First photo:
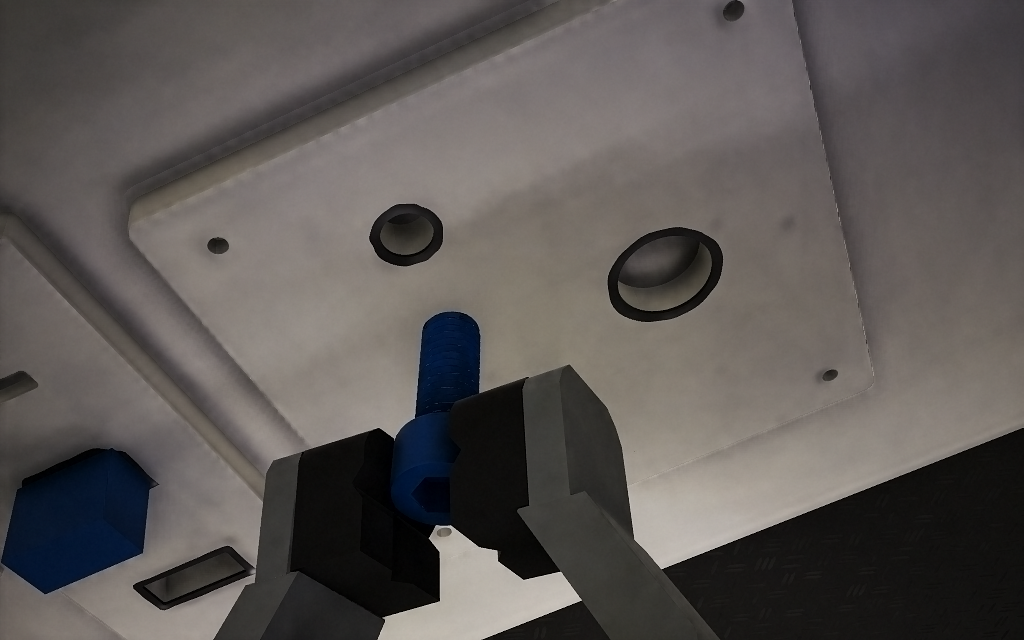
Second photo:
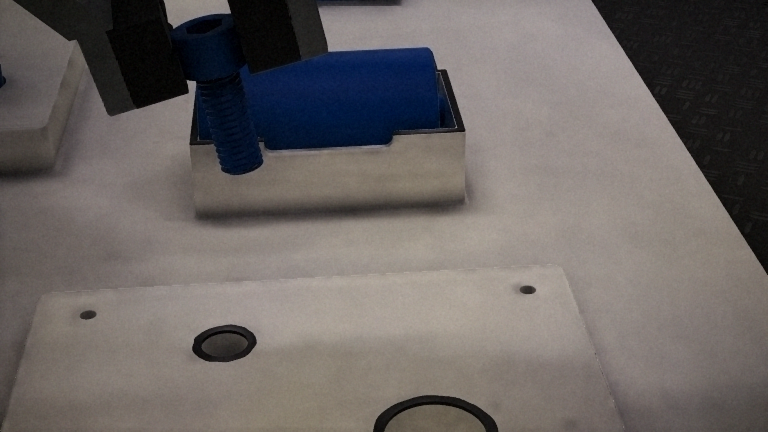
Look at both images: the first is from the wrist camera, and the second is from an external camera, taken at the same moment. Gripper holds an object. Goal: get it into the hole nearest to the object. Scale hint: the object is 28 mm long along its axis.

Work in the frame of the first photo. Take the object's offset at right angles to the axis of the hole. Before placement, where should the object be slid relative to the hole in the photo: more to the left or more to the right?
It should be slid more to the left.
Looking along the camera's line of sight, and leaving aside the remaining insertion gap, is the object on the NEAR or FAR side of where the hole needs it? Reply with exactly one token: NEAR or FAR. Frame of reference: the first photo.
NEAR
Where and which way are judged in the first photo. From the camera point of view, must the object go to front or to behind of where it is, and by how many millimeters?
To behind, 8 mm
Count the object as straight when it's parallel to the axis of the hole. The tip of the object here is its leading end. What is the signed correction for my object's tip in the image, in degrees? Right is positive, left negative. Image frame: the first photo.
-10°
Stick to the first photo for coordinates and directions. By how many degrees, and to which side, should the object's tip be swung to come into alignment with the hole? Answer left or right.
10 degrees, left
